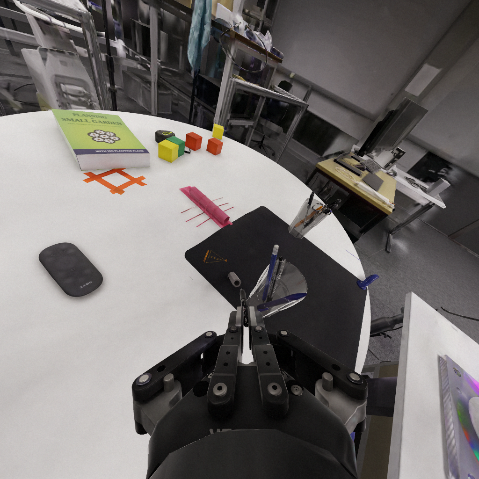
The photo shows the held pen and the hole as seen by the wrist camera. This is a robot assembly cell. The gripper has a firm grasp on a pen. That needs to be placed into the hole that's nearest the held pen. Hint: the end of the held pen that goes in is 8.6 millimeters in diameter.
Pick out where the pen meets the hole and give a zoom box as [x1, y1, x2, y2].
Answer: [210, 250, 310, 350]
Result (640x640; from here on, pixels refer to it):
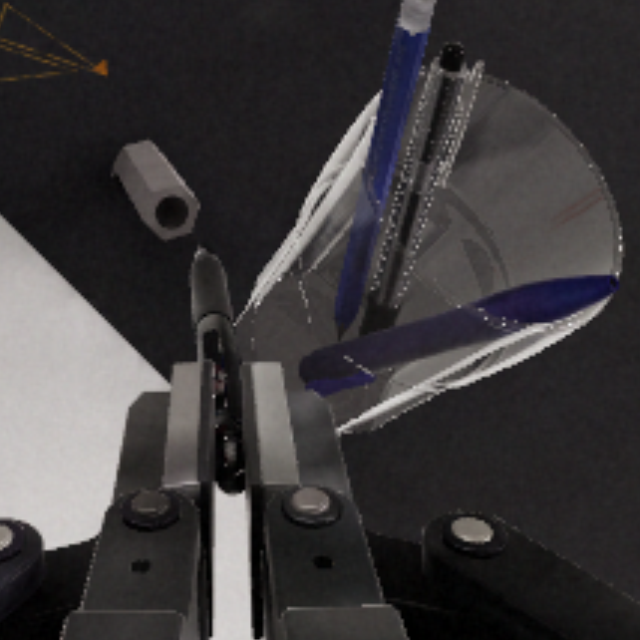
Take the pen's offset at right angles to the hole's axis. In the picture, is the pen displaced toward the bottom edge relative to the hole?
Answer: No
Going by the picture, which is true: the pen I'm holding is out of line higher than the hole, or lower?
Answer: higher
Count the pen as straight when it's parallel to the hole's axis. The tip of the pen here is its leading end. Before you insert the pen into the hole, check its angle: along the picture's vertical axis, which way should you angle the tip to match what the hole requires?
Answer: Up
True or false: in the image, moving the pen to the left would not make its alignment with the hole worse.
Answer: True
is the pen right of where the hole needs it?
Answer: yes
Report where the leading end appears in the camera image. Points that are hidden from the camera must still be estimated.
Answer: (203, 244)
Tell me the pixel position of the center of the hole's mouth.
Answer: (171, 212)
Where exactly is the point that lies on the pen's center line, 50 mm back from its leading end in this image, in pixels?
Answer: (211, 304)
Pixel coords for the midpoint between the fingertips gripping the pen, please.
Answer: (227, 421)
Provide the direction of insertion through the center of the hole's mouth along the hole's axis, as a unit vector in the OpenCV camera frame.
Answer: [-0.21, -0.05, 0.98]
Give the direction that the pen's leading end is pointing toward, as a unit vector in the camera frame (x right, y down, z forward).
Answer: [-0.02, 0.01, 1.00]
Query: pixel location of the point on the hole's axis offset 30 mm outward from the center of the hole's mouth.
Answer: (192, 244)
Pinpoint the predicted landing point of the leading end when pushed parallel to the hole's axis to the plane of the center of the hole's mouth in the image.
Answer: (177, 205)
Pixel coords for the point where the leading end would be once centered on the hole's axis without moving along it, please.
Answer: (197, 252)
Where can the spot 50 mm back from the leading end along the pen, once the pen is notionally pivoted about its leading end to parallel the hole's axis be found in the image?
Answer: (251, 315)
